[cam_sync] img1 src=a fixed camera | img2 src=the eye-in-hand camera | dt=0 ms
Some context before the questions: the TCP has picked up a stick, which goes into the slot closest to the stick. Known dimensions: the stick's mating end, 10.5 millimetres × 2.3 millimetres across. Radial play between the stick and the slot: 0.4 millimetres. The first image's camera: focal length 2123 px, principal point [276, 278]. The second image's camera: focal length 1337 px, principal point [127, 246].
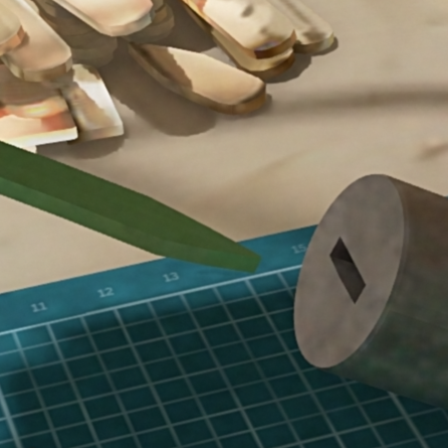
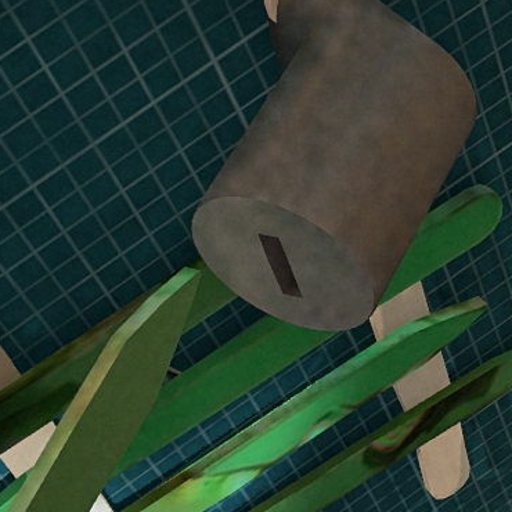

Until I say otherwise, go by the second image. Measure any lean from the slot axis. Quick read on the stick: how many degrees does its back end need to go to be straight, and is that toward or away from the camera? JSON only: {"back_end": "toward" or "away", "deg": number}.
{"back_end": "away", "deg": 2}

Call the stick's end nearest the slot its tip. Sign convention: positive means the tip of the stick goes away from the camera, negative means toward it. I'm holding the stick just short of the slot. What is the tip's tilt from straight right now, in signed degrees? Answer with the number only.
2

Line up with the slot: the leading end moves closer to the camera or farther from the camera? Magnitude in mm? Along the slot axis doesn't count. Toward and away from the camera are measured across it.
Farther, 1.8 mm

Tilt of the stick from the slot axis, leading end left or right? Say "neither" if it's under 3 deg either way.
neither

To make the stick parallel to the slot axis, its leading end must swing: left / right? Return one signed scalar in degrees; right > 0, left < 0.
0

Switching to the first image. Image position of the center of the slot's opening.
[347, 270]

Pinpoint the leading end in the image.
[257, 264]

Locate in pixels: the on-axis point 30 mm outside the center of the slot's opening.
[121, 192]

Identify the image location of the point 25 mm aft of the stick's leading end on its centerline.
[71, 195]

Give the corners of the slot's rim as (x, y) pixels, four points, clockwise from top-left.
[340, 235], [366, 285], [353, 305], [328, 255]

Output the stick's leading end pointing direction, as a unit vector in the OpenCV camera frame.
[0.85, 0.31, 0.42]

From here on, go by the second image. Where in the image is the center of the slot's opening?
[280, 266]

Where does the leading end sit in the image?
[193, 270]

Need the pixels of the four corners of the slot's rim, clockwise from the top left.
[256, 232], [279, 237], [303, 298], [281, 293]

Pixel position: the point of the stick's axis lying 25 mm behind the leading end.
[84, 444]

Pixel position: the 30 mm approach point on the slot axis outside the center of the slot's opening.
[157, 474]

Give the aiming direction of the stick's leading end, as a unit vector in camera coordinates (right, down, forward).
[0.49, -0.73, 0.49]

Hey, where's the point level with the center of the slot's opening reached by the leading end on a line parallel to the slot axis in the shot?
[223, 223]

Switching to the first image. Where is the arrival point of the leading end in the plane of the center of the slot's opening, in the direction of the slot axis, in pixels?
[310, 282]
